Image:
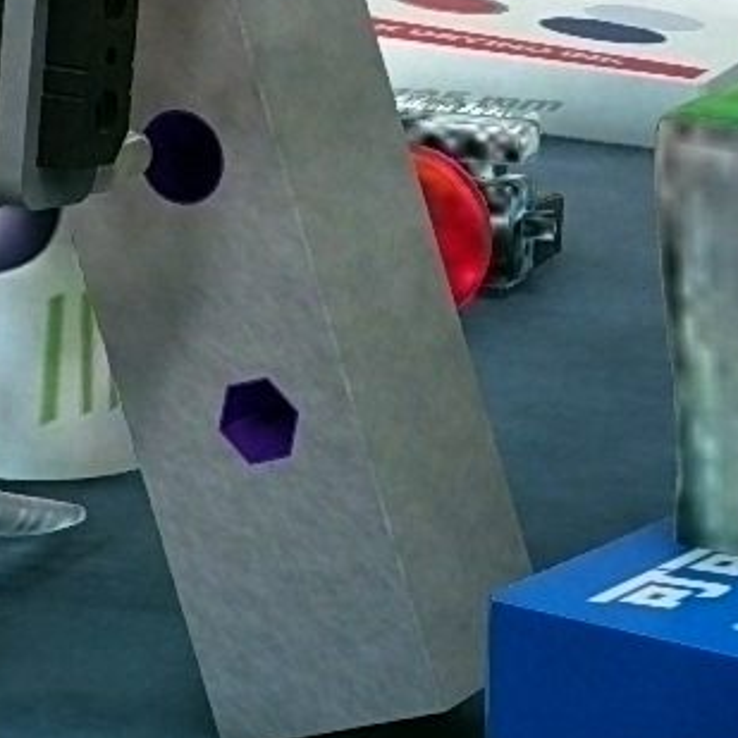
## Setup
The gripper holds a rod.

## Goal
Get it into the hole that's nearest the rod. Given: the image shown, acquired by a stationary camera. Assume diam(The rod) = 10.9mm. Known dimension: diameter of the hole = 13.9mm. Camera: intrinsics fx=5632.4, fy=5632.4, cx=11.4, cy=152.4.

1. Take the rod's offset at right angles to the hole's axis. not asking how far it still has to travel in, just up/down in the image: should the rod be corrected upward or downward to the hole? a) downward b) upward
a

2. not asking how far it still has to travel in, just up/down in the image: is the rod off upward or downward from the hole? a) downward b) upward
b

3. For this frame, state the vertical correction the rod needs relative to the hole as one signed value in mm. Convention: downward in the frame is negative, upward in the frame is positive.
-4 mm

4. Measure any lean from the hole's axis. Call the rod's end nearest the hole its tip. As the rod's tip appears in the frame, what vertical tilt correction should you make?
Tip tilted up

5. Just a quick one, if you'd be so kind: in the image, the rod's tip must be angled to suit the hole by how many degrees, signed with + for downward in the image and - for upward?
-7°
